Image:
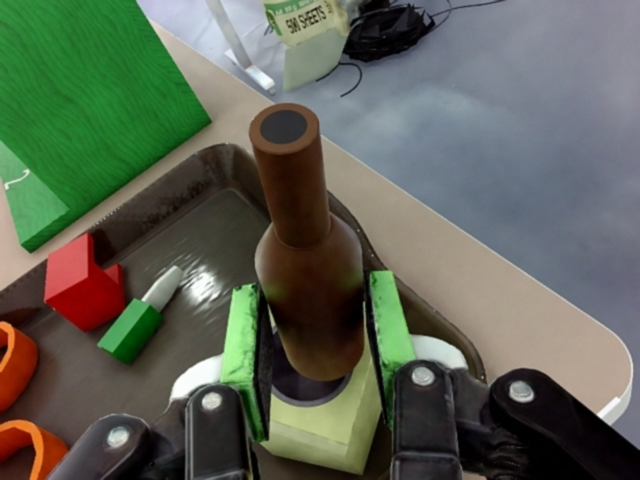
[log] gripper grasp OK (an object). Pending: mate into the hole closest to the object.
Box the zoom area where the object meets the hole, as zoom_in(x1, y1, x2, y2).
zoom_in(170, 140, 510, 480)
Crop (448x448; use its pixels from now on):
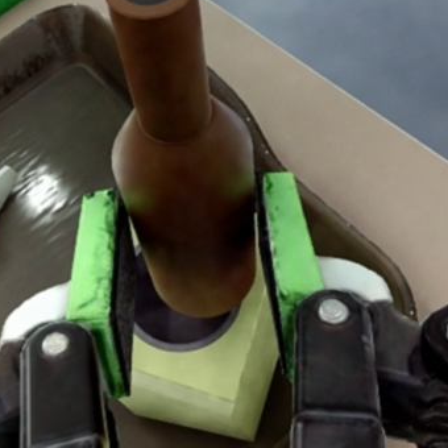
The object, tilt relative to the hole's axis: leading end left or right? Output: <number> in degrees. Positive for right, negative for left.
5
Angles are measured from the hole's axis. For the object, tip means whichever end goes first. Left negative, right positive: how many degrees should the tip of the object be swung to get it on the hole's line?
-5°
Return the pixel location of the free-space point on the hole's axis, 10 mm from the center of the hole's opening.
[179, 276]
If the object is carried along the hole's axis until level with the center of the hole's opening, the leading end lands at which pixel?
[203, 281]
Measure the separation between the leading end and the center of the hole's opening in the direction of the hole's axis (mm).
13.1
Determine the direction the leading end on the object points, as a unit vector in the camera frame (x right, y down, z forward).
[0.08, 0.55, 0.83]
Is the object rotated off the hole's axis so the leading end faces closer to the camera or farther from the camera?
Closer
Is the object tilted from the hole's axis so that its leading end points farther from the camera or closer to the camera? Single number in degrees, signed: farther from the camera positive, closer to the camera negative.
-4
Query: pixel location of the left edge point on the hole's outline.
[124, 289]
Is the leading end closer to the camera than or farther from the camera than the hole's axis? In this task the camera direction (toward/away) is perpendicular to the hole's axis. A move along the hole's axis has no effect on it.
Farther
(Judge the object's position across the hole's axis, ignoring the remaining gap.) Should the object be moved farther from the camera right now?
No
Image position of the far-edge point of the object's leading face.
[202, 219]
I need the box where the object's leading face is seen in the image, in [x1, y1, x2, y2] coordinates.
[151, 219, 256, 318]
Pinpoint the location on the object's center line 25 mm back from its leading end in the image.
[195, 225]
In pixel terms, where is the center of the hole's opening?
[179, 287]
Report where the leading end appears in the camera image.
[203, 266]
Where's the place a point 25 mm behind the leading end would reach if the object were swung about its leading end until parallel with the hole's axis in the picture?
[204, 232]
